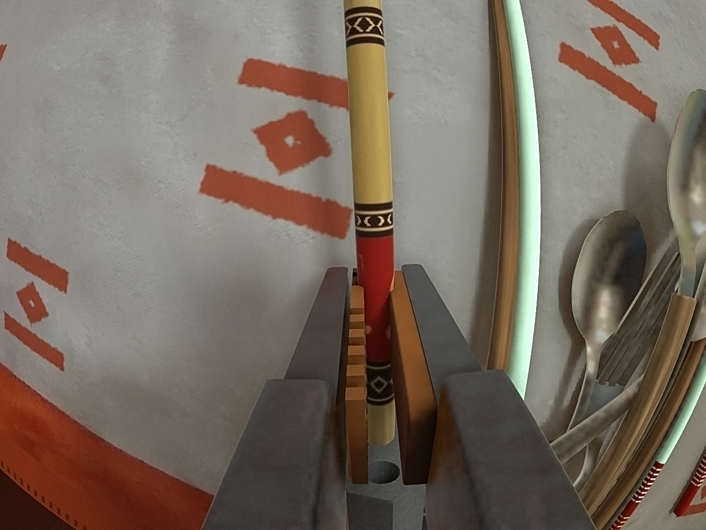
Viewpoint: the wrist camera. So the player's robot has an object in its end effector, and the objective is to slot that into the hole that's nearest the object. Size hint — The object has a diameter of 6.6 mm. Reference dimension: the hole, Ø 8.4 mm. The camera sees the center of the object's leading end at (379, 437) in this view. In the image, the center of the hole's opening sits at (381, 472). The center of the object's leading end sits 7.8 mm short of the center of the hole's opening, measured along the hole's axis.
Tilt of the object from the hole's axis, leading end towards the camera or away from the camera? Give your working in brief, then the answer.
If it were straight, the object would be seen about 55° from end-on
It's seen about 45° from end-on
Its tail end leans 55 - 45 = 10° towards the camera, so its leading end points away from the camera
Answer: Away
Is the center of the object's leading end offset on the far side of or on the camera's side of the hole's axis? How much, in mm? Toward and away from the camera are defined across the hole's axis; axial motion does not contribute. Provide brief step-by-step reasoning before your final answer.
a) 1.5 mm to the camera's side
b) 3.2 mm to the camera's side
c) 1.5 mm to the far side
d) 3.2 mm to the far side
Leading end at (379, 437), hole at (381, 472)
Gap along the axis ≈ 7.8 mm
Pushed straight in, it lands at (379, 463)
Its miss has a component of 8.4 px away from the camera
Scale that way ≈ 2.63 px/mm
Offset = 8.4 / 2.63 = 3.2 mm
Answer: d
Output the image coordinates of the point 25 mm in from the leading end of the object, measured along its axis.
(377, 343)
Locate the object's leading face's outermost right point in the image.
(394, 437)
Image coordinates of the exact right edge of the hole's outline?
(400, 471)
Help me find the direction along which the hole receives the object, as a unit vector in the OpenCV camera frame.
[0.04, 0.99, 0.12]
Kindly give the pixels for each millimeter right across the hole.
4.4
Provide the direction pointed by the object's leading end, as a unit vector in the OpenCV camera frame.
[0.05, 0.95, 0.30]
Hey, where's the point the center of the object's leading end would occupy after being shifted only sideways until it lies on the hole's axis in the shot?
(381, 445)
